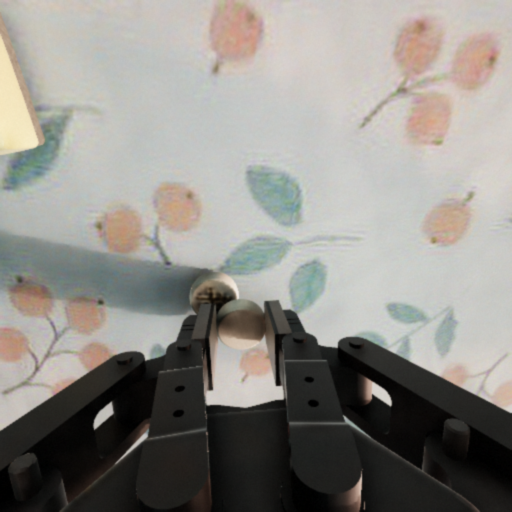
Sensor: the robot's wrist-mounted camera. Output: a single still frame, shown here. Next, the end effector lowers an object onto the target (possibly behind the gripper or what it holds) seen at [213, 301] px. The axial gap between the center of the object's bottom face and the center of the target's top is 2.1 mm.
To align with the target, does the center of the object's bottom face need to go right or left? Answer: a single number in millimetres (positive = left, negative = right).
13.6
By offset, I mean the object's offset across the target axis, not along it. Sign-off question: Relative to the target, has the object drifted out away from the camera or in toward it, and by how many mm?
Out away from the camera, 8.3 mm
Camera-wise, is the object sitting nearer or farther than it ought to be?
farther
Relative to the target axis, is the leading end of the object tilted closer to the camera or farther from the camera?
Closer
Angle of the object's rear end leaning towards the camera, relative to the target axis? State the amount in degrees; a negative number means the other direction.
-4
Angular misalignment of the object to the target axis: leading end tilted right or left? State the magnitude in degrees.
0 degrees
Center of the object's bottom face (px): (240, 318)
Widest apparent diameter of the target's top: 48 px
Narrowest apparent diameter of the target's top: 42 px
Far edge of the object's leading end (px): (239, 337)
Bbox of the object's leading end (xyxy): [216, 297, 264, 337]
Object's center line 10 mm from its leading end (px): (241, 330)
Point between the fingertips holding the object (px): (241, 327)
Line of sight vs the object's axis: 35 degrees
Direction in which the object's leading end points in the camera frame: [-0.07, -0.41, 0.91]
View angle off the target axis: 28 degrees
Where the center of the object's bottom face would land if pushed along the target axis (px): (240, 316)
